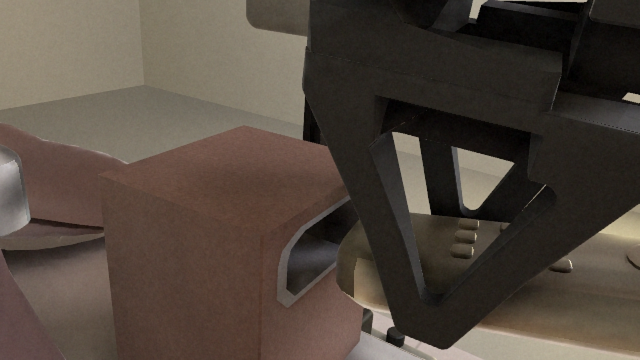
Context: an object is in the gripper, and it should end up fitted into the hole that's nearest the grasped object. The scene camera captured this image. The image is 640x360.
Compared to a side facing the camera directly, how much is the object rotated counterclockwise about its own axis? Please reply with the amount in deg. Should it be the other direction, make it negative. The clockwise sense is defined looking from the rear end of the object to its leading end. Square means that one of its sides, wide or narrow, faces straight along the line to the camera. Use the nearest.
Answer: +25
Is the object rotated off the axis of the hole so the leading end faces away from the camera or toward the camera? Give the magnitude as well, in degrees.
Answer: Toward, 6 degrees
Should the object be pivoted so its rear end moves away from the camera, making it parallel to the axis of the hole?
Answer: No
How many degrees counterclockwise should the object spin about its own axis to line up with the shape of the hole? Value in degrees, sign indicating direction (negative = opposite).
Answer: +4
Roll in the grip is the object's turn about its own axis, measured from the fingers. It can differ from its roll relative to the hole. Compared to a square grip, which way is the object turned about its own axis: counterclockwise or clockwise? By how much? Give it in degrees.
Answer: Clockwise, 7 degrees
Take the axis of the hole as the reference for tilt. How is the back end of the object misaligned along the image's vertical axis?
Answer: Tilted up
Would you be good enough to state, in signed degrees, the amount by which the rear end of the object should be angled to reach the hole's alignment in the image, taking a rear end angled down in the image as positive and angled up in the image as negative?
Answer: +11°
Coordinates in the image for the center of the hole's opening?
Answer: (326, 242)
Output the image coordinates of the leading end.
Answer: (346, 248)
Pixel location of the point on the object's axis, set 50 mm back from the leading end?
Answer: (514, 272)
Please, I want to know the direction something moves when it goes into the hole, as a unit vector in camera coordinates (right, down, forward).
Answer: [-0.85, -0.25, 0.46]
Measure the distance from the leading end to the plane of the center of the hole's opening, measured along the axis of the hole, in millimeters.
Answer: 6.7 mm
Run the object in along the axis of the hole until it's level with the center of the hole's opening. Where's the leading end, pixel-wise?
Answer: (327, 241)
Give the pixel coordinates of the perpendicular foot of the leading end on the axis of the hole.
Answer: (345, 249)
